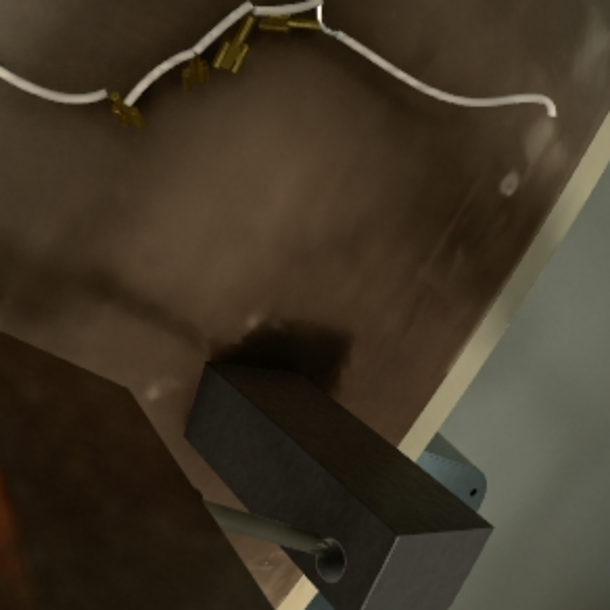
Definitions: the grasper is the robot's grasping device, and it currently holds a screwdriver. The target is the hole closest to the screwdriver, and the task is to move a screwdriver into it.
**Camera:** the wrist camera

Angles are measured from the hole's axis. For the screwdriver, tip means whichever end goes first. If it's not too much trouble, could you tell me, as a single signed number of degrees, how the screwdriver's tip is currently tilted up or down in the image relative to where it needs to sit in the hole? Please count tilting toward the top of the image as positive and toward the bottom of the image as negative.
-11°
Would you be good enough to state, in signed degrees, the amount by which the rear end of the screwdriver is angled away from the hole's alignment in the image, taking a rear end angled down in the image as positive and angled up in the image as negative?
-11°
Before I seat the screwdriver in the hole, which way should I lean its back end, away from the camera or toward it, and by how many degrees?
Away from the camera, by 14 degrees.
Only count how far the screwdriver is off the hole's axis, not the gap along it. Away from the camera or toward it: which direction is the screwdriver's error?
Toward the camera.
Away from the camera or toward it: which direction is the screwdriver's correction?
Away from the camera.
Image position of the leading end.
(327, 546)
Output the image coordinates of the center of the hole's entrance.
(330, 560)
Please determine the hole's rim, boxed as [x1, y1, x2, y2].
[316, 539, 344, 581]
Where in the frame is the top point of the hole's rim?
(328, 539)
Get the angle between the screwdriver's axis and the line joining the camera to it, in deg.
36°
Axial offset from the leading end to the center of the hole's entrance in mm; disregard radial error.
4.1 mm
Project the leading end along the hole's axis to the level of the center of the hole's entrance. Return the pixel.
(339, 545)
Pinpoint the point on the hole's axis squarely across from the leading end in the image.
(318, 561)
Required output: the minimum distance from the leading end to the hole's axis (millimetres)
5.1 mm
